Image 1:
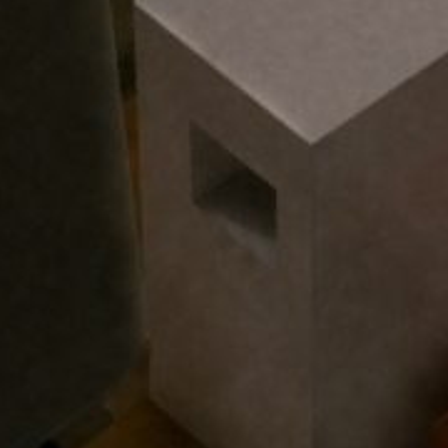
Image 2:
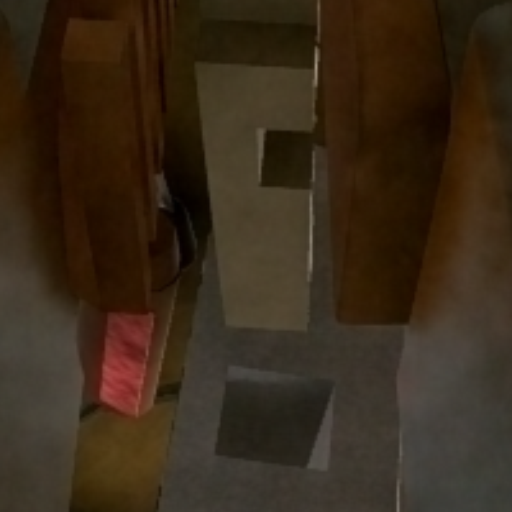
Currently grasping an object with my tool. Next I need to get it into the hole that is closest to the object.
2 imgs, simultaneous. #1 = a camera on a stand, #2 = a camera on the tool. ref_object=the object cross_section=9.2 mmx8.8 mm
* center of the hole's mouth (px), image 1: (233, 195)
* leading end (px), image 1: (118, 344)
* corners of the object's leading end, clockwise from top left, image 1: (88, 293), (152, 334), (147, 395), (84, 354)
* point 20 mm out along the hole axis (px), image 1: (94, 290)
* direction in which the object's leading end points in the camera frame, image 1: [0.66, -0.46, 0.60]
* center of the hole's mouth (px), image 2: (276, 417)
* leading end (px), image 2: (269, 294)
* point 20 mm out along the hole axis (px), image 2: (296, 340)
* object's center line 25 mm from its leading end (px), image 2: (265, 187)
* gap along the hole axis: 20 mm
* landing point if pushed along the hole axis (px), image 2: (252, 376)
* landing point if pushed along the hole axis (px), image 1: (256, 249)

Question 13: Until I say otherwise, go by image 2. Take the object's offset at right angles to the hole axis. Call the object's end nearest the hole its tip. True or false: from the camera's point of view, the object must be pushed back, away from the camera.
False

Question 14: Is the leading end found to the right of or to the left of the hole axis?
left

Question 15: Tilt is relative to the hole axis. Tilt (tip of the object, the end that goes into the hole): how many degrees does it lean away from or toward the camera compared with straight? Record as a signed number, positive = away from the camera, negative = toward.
9°

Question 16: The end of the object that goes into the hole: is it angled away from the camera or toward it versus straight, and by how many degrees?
Away from the camera, 9°

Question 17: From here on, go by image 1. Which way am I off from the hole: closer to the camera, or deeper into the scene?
Deeper into the scene.

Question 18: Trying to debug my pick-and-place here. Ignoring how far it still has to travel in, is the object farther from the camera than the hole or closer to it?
Farther

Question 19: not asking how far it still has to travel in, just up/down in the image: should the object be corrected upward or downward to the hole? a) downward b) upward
b

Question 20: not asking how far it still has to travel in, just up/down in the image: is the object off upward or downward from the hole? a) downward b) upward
a
